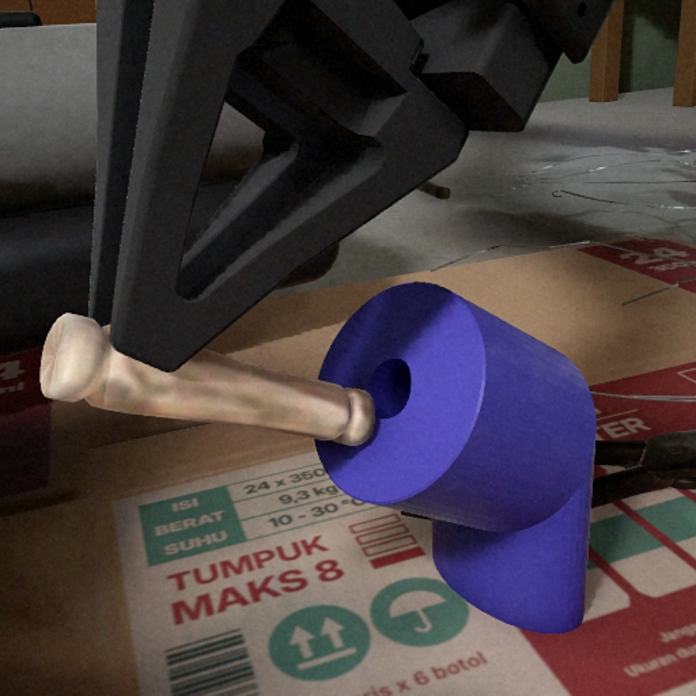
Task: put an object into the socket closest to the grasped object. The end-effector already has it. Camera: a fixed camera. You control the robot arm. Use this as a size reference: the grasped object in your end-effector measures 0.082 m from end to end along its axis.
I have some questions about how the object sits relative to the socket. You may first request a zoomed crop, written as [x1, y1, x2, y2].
[120, 250, 420, 550]
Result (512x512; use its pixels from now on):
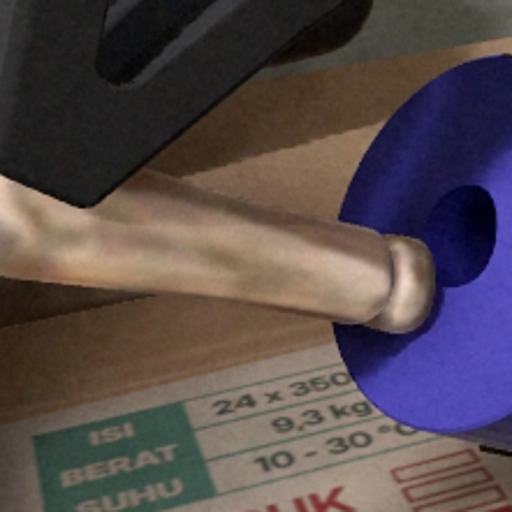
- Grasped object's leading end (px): x=406, y=286
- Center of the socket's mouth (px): x=459, y=235
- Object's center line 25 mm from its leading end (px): x=281, y=260
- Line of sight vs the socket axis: 45°
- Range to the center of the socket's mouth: 19.9 cm
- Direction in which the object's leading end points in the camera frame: [0.72, 0.21, 0.66]
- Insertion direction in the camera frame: [0.70, 0.29, 0.65]
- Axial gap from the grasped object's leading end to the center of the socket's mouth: 0.2 cm
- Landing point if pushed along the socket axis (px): x=416, y=289
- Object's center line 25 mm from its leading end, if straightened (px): x=285, y=245

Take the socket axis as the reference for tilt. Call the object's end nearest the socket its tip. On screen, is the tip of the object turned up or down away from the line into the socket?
up

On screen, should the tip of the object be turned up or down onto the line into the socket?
down

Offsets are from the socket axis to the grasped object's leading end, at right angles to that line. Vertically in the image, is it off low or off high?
Low

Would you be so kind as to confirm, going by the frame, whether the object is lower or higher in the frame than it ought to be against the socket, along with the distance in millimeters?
Lower, 10 mm

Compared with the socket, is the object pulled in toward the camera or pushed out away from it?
Pushed out

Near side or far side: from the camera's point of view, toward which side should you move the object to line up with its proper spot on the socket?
Near side
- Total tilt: 5°
